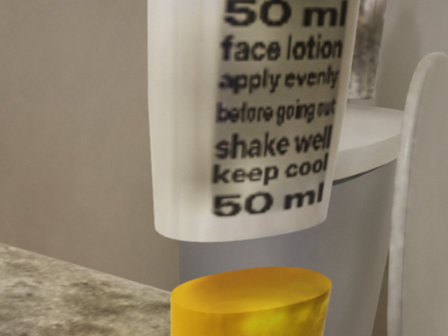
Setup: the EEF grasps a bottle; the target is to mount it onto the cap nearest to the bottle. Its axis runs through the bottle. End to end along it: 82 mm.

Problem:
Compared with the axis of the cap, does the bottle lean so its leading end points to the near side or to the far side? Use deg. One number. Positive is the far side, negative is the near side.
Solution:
0
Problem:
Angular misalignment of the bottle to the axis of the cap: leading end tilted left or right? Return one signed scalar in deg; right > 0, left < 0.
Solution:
1
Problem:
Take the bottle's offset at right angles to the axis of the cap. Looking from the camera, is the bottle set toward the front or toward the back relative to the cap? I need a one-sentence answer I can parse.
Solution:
It is set toward the front.
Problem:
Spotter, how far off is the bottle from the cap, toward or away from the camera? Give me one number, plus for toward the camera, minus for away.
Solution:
+2.6 mm
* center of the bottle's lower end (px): (243, 220)
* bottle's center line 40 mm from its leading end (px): (256, 14)
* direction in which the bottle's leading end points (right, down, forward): [-0.02, 0.93, 0.36]
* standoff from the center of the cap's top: 1.59 cm
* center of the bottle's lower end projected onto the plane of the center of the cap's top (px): (237, 291)
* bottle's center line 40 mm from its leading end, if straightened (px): (259, 15)
